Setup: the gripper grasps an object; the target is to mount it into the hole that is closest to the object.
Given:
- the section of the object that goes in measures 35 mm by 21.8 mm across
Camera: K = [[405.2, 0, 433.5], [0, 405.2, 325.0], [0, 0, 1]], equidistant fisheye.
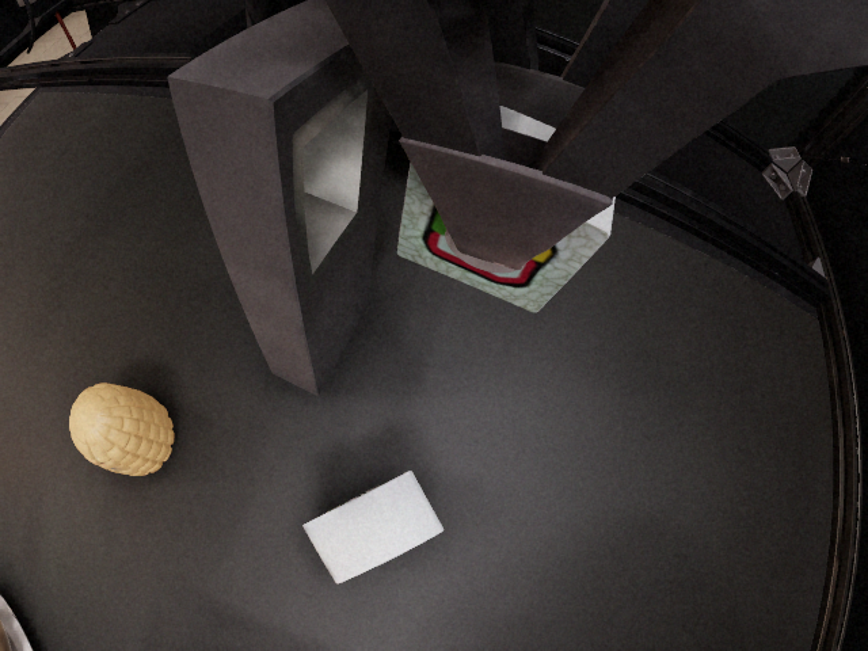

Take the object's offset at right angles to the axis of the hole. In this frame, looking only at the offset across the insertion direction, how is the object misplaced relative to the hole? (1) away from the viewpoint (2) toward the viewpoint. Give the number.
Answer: 1
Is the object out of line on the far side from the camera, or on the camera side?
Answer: On the far side from the camera, 6.2 mm.
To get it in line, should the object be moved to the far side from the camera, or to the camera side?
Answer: To the camera side, 6.2 mm.
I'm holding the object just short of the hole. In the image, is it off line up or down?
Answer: up
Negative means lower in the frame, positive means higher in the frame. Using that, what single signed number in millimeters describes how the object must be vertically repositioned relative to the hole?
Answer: -8.7 mm
